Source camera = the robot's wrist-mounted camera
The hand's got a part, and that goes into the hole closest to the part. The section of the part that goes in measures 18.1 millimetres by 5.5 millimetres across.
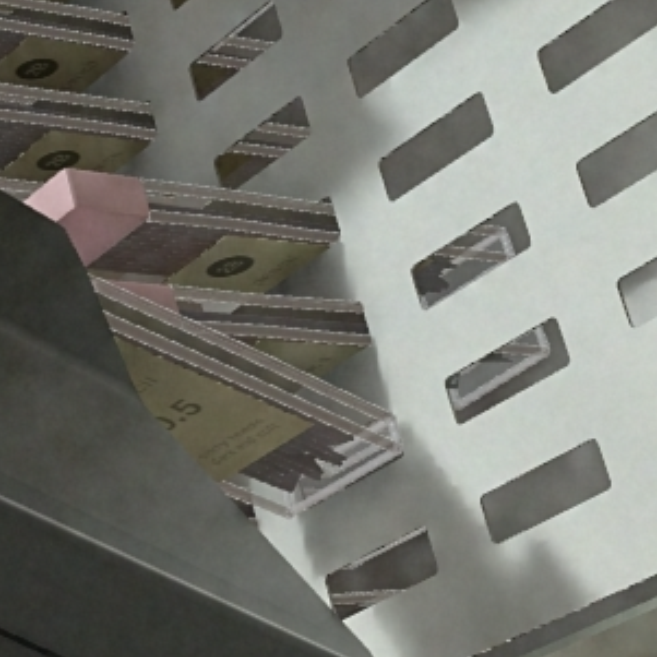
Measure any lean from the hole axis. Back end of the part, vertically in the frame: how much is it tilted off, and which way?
15°, up
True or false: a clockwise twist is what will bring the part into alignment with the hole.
True
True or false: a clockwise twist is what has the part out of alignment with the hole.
False
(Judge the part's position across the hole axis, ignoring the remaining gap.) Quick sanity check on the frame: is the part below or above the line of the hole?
Below
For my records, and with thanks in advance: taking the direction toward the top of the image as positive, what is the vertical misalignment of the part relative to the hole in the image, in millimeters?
-0.8 mm
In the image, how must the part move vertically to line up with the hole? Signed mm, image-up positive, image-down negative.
+0.8 mm
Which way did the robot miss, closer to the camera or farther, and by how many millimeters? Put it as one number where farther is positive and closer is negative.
-2.3 mm
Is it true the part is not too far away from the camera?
Yes
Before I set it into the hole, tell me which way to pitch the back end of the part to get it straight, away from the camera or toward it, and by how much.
Away from the camera by 4°
